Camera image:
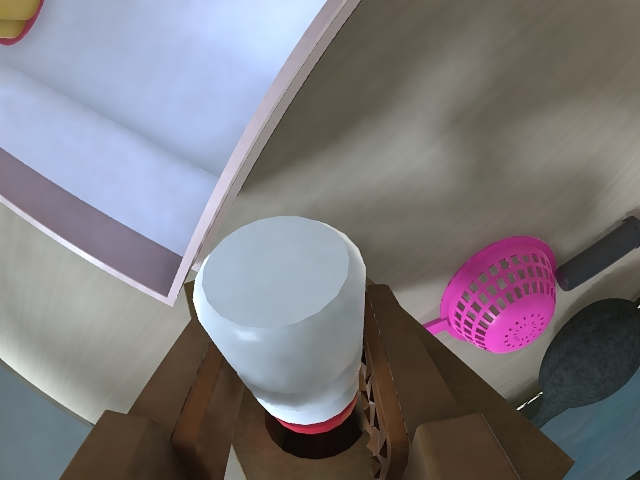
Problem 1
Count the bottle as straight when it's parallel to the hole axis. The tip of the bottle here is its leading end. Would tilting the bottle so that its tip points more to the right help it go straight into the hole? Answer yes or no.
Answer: no

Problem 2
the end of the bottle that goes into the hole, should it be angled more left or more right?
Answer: left

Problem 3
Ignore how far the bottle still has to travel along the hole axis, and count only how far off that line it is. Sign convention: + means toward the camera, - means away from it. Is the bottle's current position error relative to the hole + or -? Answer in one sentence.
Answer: The error is -.

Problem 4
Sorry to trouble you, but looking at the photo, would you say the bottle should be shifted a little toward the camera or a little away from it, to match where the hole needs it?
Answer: toward

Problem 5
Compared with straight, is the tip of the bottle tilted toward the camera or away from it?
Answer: The tip is tilted 12° away from the camera.

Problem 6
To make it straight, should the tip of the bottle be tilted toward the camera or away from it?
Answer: The tip should be tilted 12° toward the camera.

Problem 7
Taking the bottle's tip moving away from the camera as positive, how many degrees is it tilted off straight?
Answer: 12°
